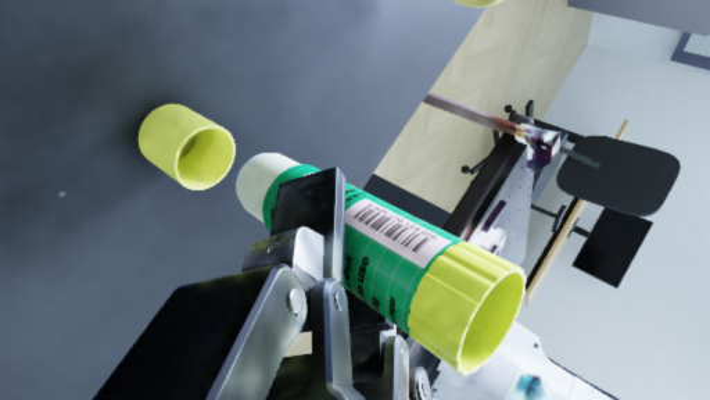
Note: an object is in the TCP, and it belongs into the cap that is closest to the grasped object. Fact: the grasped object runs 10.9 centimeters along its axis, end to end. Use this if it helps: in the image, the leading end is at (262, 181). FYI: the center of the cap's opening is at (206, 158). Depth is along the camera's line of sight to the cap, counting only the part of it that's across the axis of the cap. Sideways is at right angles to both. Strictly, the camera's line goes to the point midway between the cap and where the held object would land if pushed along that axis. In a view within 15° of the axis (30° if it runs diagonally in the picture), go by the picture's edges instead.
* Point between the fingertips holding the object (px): (339, 209)
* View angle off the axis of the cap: 43 deg
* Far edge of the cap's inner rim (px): (226, 170)
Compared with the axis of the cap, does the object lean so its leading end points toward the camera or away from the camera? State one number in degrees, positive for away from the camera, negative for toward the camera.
+13
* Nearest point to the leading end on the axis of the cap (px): (248, 185)
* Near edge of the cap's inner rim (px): (184, 144)
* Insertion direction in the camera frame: [-0.77, -0.43, 0.47]
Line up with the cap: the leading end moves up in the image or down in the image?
Down
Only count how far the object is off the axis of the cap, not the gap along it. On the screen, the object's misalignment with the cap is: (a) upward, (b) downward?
(a) upward
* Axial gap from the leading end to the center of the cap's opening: 28.2 mm
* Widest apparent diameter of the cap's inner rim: 64 px
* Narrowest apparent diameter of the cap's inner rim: 49 px
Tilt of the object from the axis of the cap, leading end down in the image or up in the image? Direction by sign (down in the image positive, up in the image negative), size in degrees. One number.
0
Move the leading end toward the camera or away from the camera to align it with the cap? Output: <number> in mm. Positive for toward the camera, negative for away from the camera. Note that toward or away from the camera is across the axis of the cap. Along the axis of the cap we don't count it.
+5.4
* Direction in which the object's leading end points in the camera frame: [-0.67, -0.35, 0.65]
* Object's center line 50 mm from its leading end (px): (340, 228)
